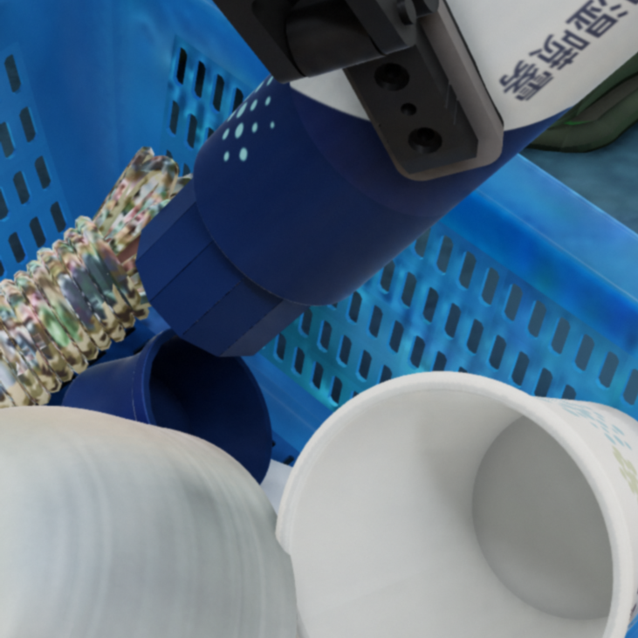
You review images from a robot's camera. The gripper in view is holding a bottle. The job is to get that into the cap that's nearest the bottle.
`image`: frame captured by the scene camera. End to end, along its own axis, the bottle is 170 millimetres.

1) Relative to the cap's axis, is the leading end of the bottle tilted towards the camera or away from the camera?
Away
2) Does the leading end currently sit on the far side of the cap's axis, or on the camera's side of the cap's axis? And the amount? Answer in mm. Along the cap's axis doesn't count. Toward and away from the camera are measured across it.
Camera's side, 10.4 mm
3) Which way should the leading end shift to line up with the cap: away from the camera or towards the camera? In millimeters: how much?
Away, 10.4 mm
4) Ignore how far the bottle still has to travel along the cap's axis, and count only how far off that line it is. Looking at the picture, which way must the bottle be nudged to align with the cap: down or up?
Down
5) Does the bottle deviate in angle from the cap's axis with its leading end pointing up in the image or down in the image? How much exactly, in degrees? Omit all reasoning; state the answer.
Down, 12 degrees
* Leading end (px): x=208, y=283
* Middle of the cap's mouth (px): x=209, y=411
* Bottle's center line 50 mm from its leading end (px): x=329, y=170
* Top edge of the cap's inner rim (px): x=173, y=335
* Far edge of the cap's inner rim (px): x=255, y=387
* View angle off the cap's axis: 51 degrees
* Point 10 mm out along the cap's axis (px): x=238, y=399
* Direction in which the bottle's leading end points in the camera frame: [-0.59, 0.49, 0.64]
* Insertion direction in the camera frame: [-0.76, 0.34, 0.56]
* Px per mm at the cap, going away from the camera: 2.4
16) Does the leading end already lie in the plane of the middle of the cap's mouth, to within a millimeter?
No
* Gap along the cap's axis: 25.0 mm
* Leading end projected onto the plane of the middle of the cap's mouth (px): x=137, y=319
